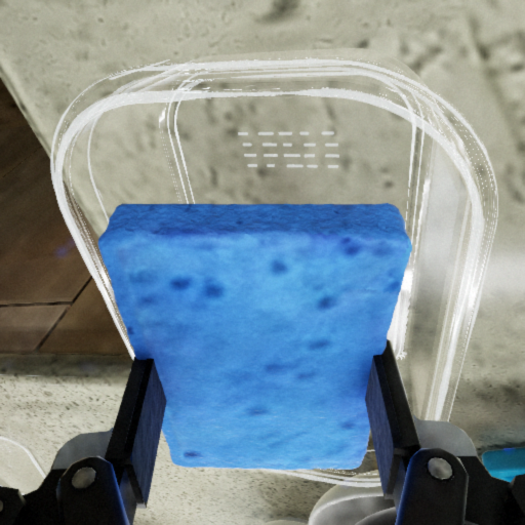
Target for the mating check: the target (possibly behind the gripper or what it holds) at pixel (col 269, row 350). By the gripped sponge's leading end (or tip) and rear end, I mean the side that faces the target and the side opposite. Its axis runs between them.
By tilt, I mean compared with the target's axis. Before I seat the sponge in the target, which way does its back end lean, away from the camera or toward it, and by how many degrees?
Toward the camera, by 2.2 degrees.
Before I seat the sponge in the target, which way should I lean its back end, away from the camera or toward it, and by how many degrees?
Away from the camera, by 2.2 degrees.
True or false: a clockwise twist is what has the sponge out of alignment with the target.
True
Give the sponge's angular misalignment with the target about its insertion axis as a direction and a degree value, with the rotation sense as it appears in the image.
clockwise 5.1 deg
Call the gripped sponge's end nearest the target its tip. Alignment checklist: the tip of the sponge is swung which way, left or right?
left
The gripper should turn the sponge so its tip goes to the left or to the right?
So the tip goes to the right.
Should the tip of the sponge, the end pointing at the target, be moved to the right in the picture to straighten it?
Yes
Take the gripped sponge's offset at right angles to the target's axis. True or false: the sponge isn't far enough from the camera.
True
